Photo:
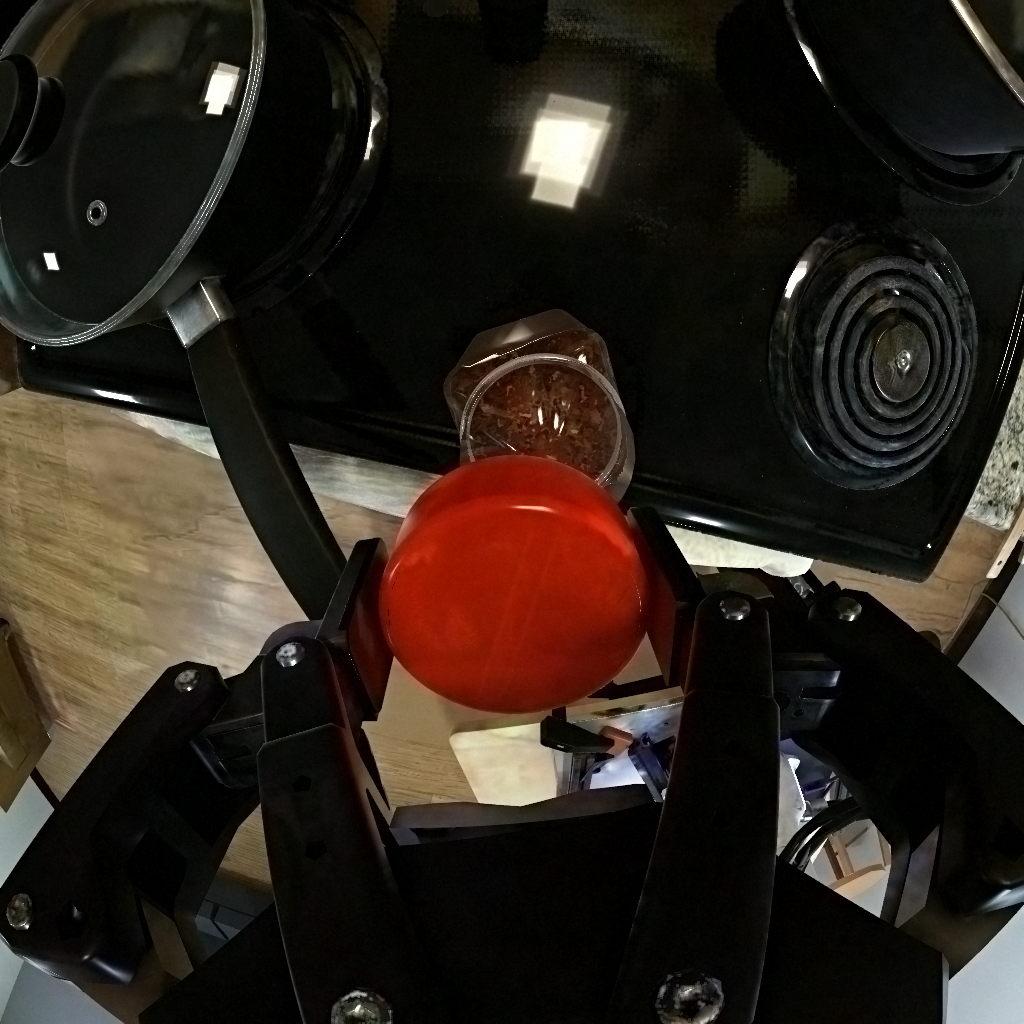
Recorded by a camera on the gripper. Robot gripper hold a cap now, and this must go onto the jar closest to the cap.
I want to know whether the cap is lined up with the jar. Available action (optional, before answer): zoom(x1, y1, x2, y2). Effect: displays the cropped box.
zoom(290, 320, 700, 730)
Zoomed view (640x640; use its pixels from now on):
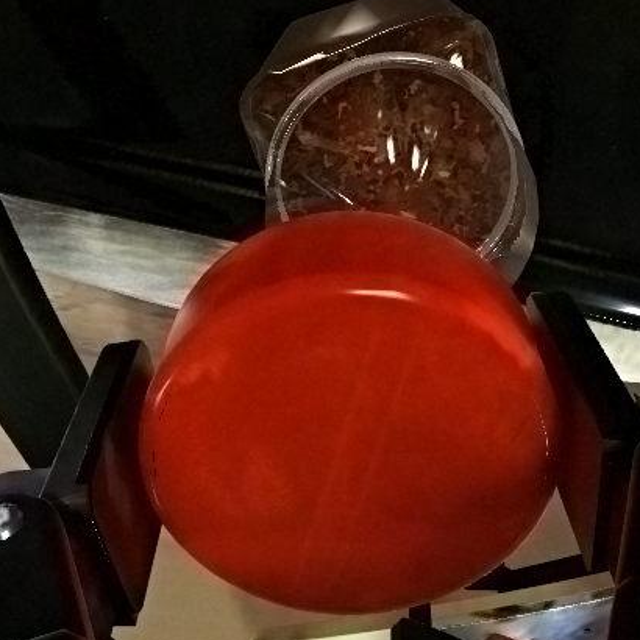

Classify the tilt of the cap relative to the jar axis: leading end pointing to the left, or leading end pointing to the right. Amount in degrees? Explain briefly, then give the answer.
Leading end at [349, 387]
20 mm back along its center line: [348, 470]
If it were straight, that would be at [349, 471]
The difference has a component of 0.4 px to the left
At about 7.77 px/mm, that's 0.4 / 7.77 = 0.1 mm
Its tail end leans asin(0.1 / 20) = 0° that way
=> 0°

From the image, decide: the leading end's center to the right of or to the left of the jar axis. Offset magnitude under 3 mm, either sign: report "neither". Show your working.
Leading end at [349, 387], jar at [402, 219]
Gap along the axis ≈ 34.8 mm
Pushed straight on, it lands at [350, 287]
Its miss has a component of 56.9 px to the left
Scale that way ≈ 5.42 px/mm
Offset = 56.9 / 5.42 = 10.5 mm
=> Left

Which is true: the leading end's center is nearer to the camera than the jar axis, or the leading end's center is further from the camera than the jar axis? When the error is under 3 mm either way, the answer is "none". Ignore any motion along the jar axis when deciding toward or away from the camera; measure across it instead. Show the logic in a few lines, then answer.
Leading end at [349, 387], jar at [402, 219]
Gap along the axis ≈ 34.8 mm
Pushed straight on, it lands at [350, 287]
Its miss has a component of 64.4 px further from the camera
Scale that way ≈ 4.98 px/mm
Offset = 64.4 / 4.98 = 12.9 mm
=> Further

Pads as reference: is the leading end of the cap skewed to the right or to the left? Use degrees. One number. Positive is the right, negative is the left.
3

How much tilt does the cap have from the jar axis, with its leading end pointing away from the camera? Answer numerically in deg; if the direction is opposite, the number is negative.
1

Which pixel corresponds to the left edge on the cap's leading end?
[166, 397]

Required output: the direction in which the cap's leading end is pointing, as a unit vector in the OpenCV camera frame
[0.01, -0.44, 0.90]
